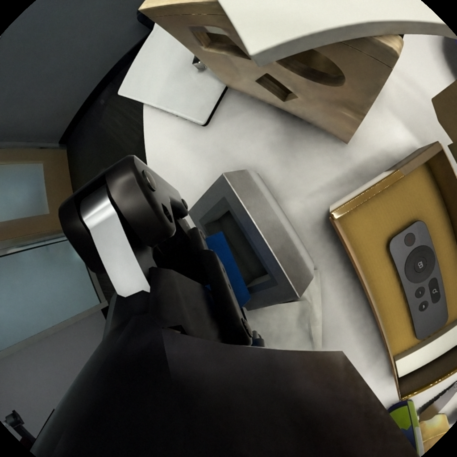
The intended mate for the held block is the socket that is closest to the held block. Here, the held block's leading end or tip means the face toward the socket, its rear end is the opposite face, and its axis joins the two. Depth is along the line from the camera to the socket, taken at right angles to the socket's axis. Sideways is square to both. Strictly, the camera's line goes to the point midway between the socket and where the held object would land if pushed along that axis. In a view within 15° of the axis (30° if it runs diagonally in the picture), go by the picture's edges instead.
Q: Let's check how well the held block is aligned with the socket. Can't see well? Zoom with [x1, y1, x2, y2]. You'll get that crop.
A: [130, 170, 330, 370]
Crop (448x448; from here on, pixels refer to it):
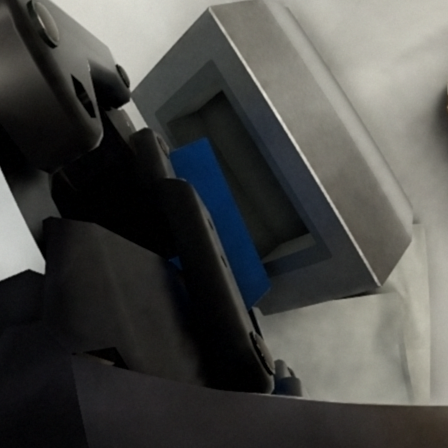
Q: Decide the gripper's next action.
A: Swing the held block's rear end 9 degrees away from the camera, pivoting on its leading end. Twist it 10 degrees counterclockwise, as seen from its rear end. Shift the held block 7.8 mm up in the image and 18.0 mm toward the camera. Then slide it straight in.
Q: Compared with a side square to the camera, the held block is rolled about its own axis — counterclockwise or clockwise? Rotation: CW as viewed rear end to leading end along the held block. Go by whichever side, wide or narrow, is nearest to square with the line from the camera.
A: Clockwise
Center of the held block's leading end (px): (211, 221)
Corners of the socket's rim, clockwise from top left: (165, 123), (215, 78), (316, 244), (253, 267)
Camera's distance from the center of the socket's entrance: 16.0 cm
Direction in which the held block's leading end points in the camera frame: [0.53, -0.23, 0.81]
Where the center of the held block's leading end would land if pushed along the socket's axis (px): (219, 216)
